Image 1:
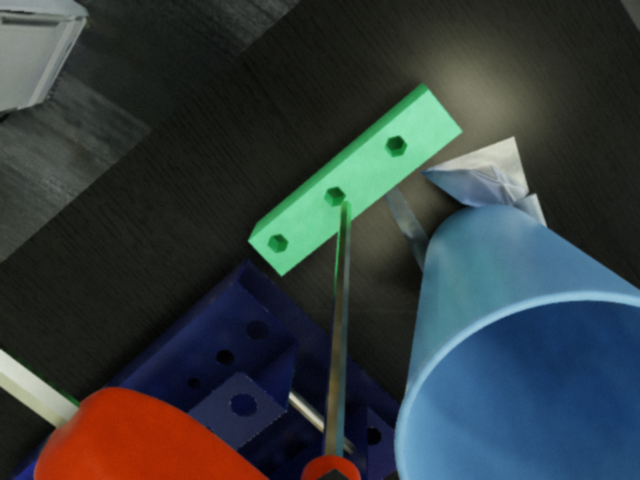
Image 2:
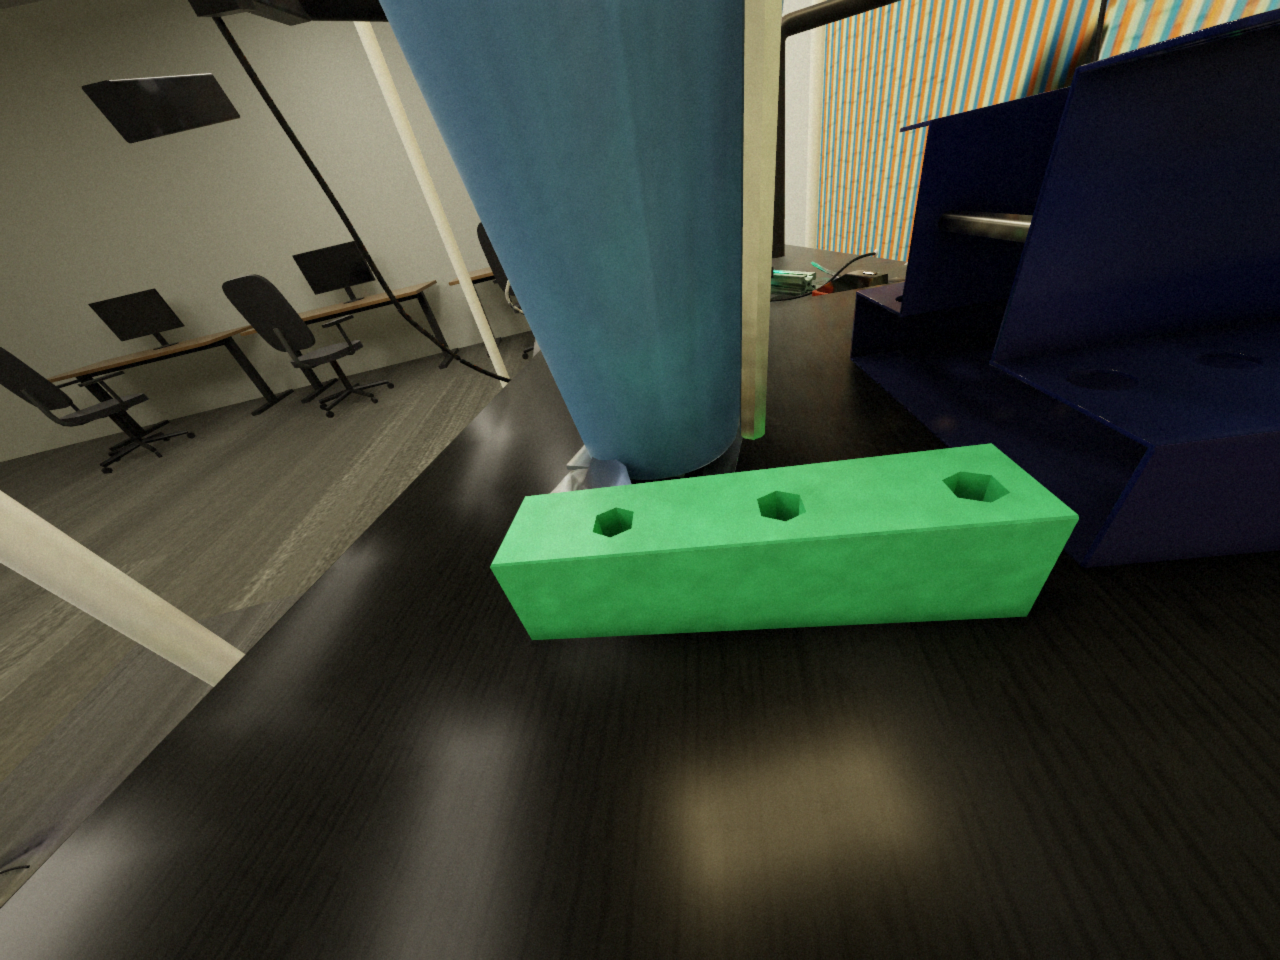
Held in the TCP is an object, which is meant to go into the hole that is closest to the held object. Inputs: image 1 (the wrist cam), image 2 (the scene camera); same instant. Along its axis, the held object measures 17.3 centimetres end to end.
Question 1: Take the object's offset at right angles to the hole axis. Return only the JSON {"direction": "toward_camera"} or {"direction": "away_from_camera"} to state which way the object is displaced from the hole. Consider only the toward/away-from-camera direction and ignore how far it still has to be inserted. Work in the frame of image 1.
{"direction": "toward_camera"}

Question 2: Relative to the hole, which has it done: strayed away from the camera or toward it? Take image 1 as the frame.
toward

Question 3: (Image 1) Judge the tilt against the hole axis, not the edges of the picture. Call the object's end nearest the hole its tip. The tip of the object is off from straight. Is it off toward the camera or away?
toward

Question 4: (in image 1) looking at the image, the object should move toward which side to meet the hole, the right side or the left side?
the left side

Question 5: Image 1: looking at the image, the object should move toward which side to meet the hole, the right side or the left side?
the left side

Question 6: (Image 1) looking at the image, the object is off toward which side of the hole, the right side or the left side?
the right side
